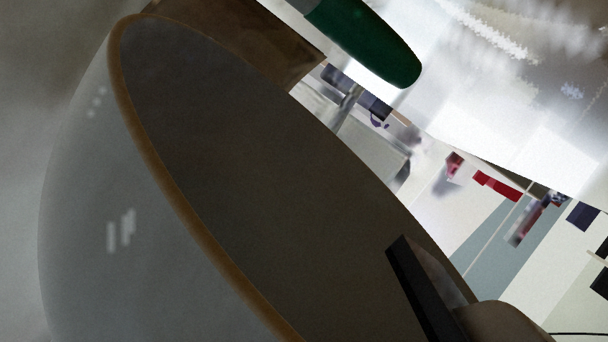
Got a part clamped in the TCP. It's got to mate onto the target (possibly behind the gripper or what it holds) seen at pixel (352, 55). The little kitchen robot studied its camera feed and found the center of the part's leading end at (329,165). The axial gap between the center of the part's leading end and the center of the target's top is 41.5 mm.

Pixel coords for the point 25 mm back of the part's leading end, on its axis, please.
(287,209)
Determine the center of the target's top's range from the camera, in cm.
13.5 cm
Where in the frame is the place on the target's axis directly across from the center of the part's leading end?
(294,135)
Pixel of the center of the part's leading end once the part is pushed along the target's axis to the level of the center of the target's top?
(390,81)
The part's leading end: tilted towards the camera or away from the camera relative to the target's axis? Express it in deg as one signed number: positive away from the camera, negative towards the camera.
-1.0
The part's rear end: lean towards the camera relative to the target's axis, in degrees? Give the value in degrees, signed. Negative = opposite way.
-1.0
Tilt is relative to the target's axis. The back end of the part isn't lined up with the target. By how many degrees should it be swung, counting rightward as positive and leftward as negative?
+7.4°
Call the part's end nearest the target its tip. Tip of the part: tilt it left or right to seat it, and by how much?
Left by 7.4°
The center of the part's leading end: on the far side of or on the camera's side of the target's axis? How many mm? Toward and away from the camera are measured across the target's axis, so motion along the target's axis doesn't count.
Can't tell exactly from this view: probably between 11.0 mm to the camera's side and 3.0 mm to the far side. A closer look or another angle would help.
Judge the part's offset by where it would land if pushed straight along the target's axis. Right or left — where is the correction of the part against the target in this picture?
Left
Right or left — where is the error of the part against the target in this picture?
Right
